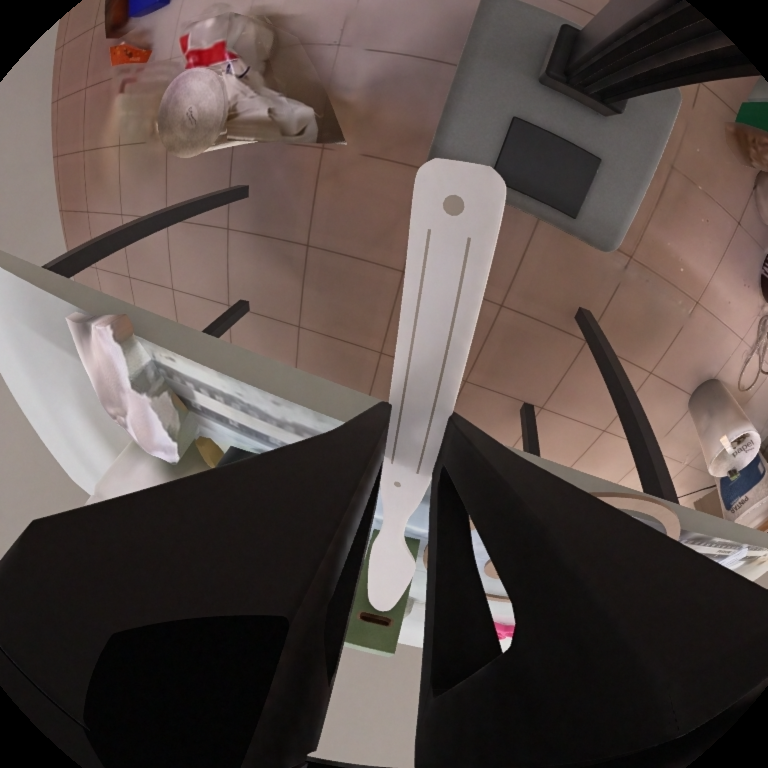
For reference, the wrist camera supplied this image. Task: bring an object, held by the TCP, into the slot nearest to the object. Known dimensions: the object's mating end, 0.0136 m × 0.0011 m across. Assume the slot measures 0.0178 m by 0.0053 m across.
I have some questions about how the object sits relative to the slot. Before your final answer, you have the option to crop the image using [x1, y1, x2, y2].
[320, 570, 420, 670]
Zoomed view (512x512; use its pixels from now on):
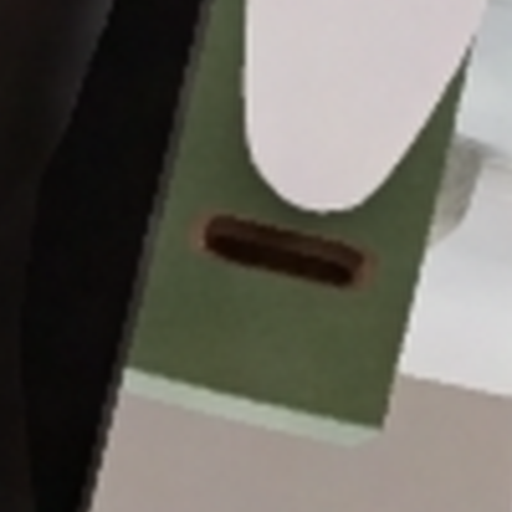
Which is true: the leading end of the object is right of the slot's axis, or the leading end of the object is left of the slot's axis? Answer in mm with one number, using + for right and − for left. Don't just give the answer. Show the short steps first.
Leading end at (299, 200), slot at (283, 251)
Gap along the axis ≈ 10.1 mm
Pushed straight in, it lands at (292, 216)
Its miss has a component of 8.3 px right
Scale that way ≈ 9.07 px/mm
Offset = 8.3 / 9.07 = 0.9 mm
Answer: 0.9
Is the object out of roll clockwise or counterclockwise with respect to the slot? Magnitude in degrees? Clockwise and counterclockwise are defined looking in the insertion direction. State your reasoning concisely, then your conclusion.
Across its leading end, its midline runs from (271, 188) to (326, 212)
Matched to the slot, that would run from (269, 193) to (328, 207)
So it's rolled about 12° clockwise
Answer: Clockwise, 12°
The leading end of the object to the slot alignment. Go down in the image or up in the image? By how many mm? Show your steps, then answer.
Leading end at (299, 200), slot at (283, 251)
Gap along the axis ≈ 10.1 mm
Pushed straight in, it lands at (292, 216)
Its miss has a component of 34.4 px up in the image
Scale that way ≈ 8.25 px/mm
Offset = 34.4 / 8.25 = 4.2 mm
Answer: Down, 4.2 mm
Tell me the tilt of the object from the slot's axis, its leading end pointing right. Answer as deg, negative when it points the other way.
-1
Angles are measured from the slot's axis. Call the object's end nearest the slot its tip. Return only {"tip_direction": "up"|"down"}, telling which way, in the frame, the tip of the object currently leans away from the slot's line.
{"tip_direction": "down"}
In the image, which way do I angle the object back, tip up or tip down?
Tip up
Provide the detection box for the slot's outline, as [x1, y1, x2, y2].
[201, 216, 365, 285]
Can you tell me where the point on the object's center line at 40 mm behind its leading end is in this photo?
(338, 67)
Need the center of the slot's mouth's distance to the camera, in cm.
20.5 cm
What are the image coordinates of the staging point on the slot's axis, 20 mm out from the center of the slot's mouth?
(297, 220)
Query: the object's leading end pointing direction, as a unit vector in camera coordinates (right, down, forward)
[-0.10, 0.83, 0.55]
